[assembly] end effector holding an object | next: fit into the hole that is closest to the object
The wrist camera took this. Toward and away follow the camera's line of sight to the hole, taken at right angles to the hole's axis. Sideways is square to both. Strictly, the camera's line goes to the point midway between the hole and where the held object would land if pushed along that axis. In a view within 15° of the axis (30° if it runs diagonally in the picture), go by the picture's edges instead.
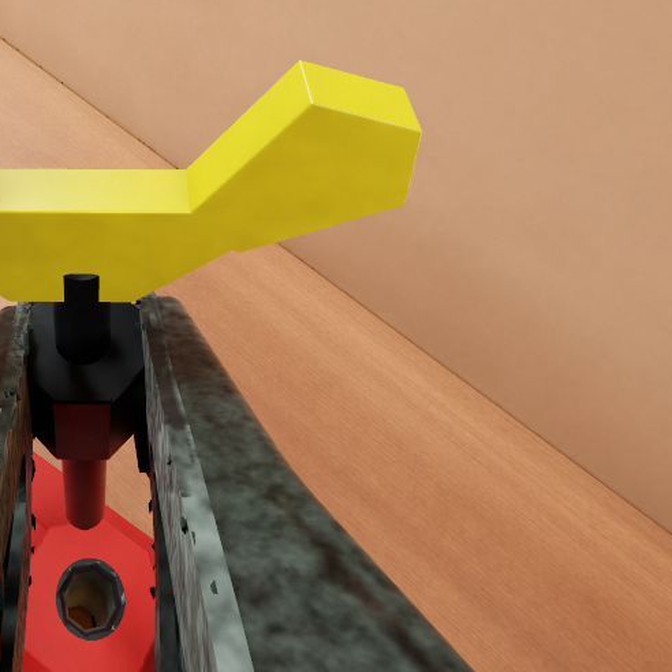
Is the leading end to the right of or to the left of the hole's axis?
left

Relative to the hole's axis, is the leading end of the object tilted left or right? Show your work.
Leading end at [84, 522]
50 mm back along its center line: [82, 357]
If it were straight, that would be at [139, 365]
The difference has a component of 54.9 px left
At about 9.2 px/mm, that's 54.9 / 9.2 = 6.0 mm
Its back end leans asin(6.0 / 50) = 7° that way, so its leading end points right
Answer: right

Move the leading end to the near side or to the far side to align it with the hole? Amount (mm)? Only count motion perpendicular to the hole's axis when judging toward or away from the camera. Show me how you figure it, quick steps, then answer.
Leading end at [84, 522], hole at [90, 598]
Gap along the axis ≈ 11.7 mm
Pushed straight in, it lands at [76, 547]
Its miss has a component of 38.3 px to the far side
Scale that way ≈ 7.01 px/mm
Offset = 38.3 / 7.01 = 5.5 mm
Answer: near side, 5.5 mm

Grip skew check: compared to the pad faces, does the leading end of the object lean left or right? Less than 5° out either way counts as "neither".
neither
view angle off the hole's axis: 15°
